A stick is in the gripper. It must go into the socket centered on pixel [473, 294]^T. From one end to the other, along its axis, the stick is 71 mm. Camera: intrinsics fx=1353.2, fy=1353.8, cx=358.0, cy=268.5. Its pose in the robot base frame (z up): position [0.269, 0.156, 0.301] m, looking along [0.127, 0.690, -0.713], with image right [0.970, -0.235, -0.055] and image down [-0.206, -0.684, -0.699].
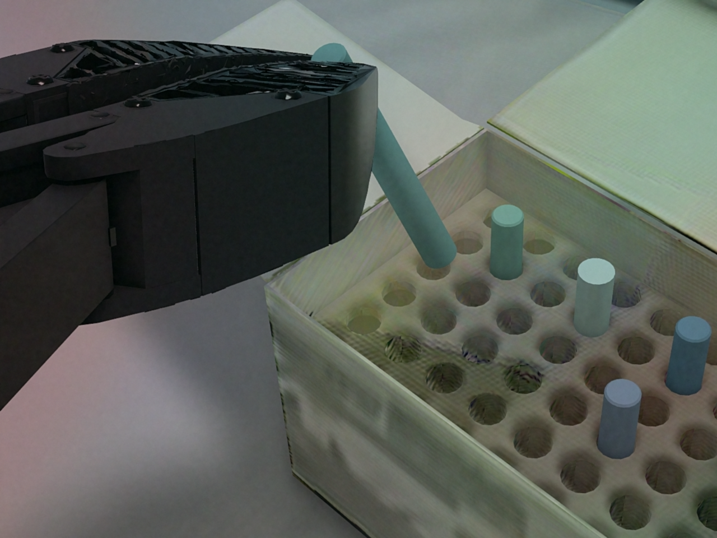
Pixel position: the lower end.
(439, 254)
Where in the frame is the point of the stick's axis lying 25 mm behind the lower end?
(404, 191)
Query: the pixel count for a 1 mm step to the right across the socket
4.0
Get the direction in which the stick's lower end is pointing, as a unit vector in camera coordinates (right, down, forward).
[0.37, 0.56, 0.74]
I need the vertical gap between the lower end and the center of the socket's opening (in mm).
15.2
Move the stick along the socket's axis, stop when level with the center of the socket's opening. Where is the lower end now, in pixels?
(440, 297)
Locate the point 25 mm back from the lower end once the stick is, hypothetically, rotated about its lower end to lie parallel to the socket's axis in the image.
(438, 176)
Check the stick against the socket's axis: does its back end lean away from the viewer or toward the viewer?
toward
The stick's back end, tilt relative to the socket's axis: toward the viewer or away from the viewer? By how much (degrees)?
8° toward
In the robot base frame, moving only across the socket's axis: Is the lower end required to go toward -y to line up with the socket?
yes
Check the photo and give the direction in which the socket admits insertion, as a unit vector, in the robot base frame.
[0.00, 0.00, -1.00]
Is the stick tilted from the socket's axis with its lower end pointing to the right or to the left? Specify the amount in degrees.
18° right
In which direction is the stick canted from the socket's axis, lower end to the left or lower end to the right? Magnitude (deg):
18° right
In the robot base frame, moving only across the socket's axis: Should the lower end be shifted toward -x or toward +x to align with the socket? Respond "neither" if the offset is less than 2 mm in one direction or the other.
+x
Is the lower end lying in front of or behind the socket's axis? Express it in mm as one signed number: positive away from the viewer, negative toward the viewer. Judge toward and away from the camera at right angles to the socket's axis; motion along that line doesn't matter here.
-1.1
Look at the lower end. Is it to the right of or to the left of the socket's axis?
left
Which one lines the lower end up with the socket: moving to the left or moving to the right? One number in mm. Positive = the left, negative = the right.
-8.1
